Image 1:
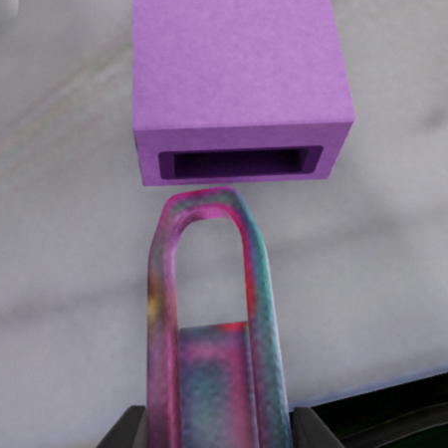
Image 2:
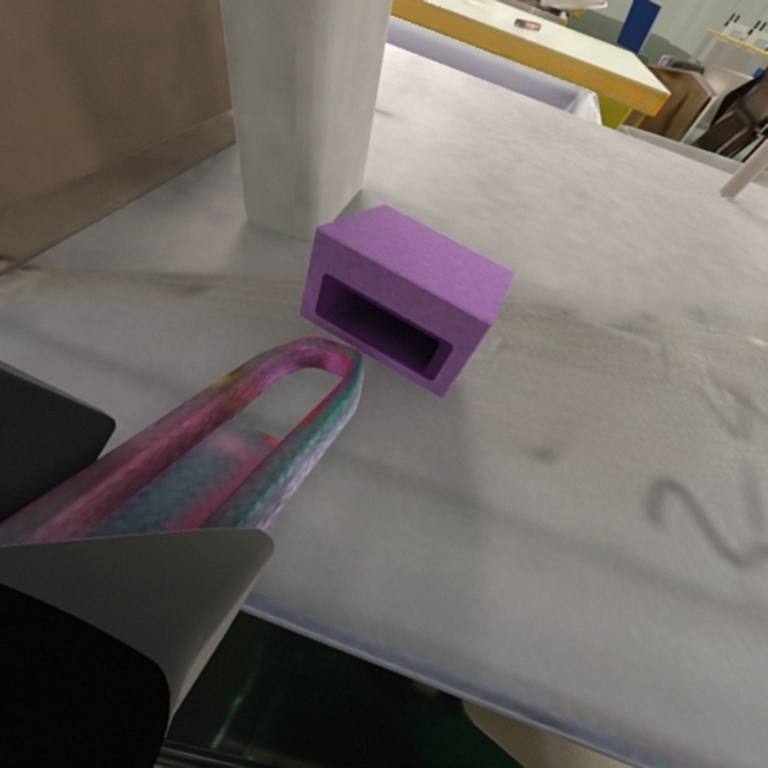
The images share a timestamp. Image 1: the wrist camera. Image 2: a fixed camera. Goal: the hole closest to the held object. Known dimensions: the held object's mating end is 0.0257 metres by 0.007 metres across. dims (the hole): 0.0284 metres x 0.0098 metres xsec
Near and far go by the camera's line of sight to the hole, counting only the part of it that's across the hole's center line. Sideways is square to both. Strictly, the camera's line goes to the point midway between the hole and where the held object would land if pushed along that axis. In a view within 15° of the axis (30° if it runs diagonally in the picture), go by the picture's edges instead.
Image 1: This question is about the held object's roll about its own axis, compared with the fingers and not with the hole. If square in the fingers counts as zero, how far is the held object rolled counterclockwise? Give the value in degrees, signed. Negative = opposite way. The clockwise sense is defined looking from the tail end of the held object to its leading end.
13
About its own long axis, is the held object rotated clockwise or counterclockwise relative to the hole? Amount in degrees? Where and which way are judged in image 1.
counterclockwise, 15 deg
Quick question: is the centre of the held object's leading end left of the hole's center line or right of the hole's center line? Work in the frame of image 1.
left
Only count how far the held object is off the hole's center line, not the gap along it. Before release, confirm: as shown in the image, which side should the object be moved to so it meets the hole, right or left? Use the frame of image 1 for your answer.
Right
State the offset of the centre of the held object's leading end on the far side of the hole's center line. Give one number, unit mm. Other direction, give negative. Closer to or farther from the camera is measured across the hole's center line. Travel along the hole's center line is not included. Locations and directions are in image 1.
11.5
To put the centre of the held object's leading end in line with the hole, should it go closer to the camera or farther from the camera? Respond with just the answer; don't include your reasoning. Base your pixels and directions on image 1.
closer
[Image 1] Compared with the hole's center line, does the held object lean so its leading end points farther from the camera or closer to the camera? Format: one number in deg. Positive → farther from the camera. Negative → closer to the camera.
0
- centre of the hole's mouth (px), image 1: (239, 163)
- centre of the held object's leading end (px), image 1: (203, 195)
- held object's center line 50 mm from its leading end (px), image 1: (217, 423)
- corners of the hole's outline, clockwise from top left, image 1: (172, 154), (309, 148), (301, 171), (174, 177)
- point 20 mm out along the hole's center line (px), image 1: (247, 249)
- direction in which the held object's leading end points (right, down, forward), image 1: [-0.05, -0.90, 0.43]
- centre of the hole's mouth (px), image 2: (379, 328)
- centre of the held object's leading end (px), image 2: (338, 352)
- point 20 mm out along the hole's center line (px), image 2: (336, 370)
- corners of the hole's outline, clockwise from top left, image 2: (333, 281), (441, 342), (423, 373), (325, 316)
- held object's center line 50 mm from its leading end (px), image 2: (170, 505)
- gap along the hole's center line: 1.1 mm
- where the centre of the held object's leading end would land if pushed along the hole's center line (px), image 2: (340, 350)
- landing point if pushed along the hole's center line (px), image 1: (203, 191)
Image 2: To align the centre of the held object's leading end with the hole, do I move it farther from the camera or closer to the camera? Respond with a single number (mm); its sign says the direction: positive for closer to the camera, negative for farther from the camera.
14.1
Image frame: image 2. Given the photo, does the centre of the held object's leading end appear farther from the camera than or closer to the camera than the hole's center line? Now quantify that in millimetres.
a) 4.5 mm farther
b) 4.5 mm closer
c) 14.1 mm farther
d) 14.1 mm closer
c
